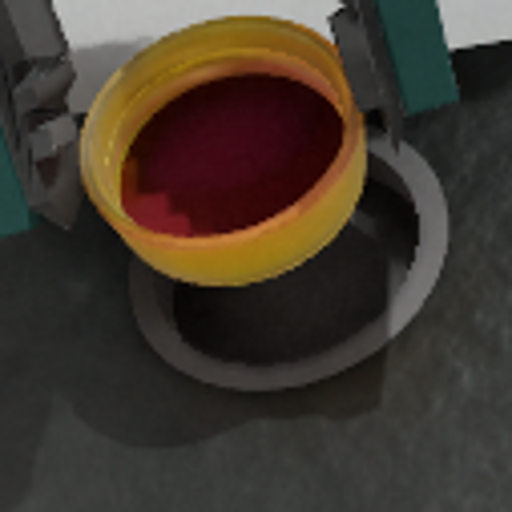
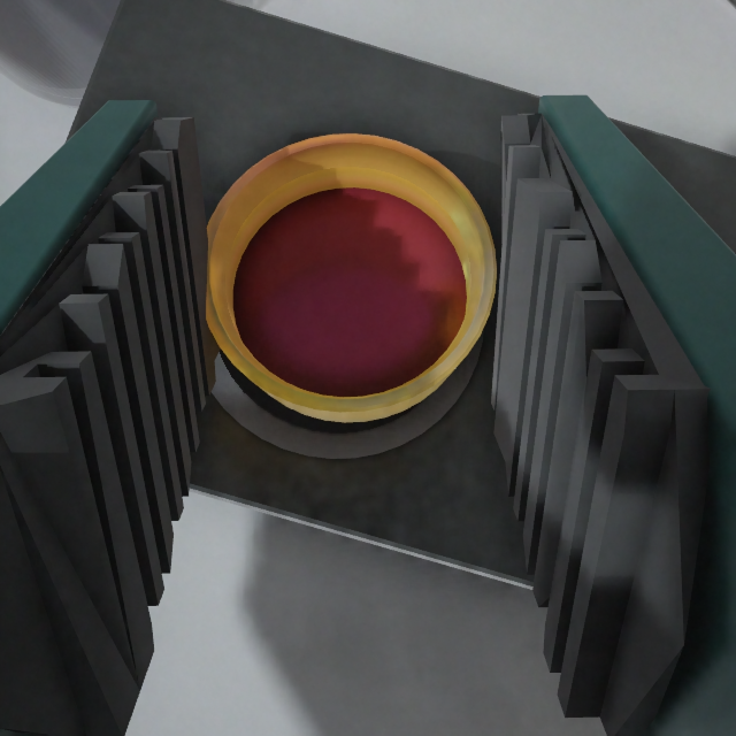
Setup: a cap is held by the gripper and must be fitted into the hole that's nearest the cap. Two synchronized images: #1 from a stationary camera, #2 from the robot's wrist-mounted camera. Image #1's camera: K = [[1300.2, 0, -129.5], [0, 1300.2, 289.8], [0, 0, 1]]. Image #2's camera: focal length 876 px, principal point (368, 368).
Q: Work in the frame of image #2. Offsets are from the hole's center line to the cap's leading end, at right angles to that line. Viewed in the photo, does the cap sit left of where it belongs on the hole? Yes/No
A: No
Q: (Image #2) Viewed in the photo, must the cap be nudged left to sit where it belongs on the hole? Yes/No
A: Yes
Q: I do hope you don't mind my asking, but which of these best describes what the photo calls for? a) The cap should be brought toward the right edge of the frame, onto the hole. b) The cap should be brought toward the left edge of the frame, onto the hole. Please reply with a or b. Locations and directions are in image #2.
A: b
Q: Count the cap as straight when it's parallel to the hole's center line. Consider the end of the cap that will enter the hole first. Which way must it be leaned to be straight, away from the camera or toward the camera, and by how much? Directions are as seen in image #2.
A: Away from the camera, 2.6°
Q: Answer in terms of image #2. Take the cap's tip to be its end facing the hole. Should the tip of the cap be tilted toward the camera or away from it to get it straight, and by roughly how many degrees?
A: Away from the camera, 2.6°
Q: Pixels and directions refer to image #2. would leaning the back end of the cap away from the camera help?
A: no
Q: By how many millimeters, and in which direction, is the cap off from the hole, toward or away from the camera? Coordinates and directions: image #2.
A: 1.9 mm toward the camera
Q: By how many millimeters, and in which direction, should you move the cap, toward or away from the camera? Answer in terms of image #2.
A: 1.9 mm away from the camera
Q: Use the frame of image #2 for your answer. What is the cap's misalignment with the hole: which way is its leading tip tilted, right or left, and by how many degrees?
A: Right, 6.7 degrees
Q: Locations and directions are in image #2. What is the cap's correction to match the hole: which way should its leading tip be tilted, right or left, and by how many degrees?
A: Left, 6.7 degrees
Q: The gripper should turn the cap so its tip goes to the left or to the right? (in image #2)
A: So the tip goes to the left.
